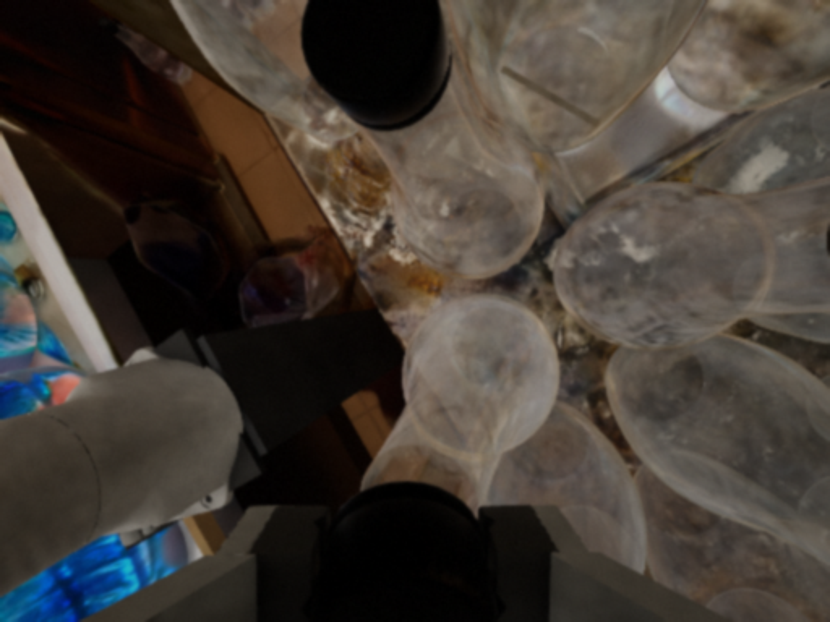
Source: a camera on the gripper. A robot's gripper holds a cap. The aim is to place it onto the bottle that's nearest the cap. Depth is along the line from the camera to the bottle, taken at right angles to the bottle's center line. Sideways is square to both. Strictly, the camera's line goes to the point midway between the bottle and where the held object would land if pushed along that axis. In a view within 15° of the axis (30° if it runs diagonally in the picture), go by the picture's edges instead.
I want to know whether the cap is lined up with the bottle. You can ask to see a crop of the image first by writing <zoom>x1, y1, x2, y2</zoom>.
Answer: <zoom>290, 382, 530, 622</zoom>
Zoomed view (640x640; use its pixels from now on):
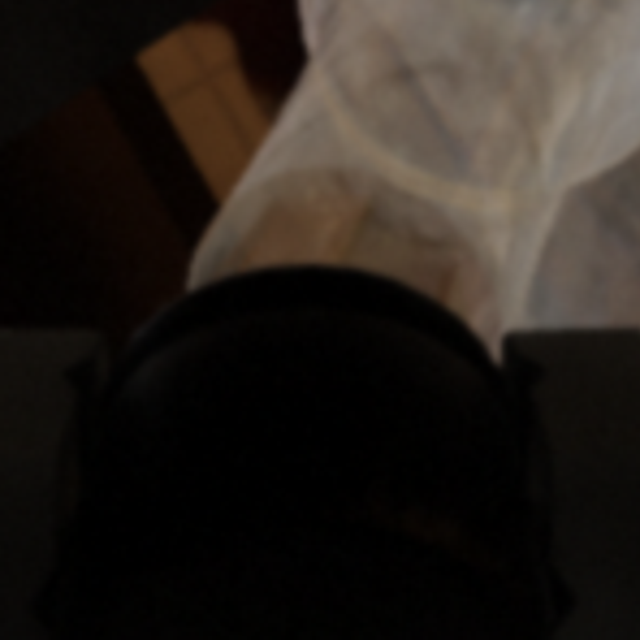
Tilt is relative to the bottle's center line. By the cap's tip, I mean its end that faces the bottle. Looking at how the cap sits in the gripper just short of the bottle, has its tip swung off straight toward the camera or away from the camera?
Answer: Its tip has swung 8.8° toward the camera.
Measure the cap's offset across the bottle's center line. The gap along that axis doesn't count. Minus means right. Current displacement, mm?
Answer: -0.9 mm
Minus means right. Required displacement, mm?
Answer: 0.9 mm
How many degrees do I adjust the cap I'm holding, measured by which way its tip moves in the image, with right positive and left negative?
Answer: 19.1°
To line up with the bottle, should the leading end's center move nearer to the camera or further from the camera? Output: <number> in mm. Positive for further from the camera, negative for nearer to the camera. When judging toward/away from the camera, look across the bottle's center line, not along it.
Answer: +3.3
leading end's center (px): (305, 429)
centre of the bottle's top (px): (303, 405)
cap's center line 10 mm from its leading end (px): (304, 559)
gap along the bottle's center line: 7.1 mm
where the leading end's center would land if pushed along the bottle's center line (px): (328, 376)
